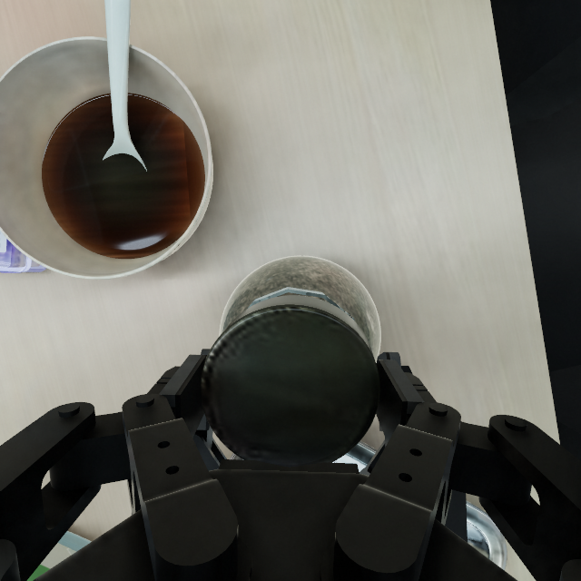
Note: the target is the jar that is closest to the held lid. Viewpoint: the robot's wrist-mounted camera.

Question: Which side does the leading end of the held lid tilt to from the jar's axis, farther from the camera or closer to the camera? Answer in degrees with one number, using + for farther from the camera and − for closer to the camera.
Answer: -8
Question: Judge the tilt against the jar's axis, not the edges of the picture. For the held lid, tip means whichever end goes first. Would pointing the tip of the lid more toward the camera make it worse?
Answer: Yes
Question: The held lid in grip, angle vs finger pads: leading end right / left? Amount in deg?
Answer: 0 degrees
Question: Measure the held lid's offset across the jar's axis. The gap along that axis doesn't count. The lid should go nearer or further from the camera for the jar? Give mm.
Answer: Nearer, 4.2 mm.
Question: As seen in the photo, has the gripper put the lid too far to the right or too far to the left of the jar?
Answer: It has put it too far to the left.
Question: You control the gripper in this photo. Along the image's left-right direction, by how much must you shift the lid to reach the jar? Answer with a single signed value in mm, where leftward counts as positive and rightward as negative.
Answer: -0.7 mm
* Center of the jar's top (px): [294, 361]
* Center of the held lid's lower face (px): [293, 374]
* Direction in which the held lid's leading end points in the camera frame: [0.01, -0.20, 0.98]
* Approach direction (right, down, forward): [0.00, -0.07, 1.00]
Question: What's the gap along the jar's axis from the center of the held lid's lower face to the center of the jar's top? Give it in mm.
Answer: Hard to tell from nearly end-on: probably 2 to 19 mm. A look from the side would settle it.
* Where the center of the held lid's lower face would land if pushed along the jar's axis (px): [293, 370]
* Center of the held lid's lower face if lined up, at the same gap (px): [294, 363]
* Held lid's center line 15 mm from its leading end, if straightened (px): [293, 385]
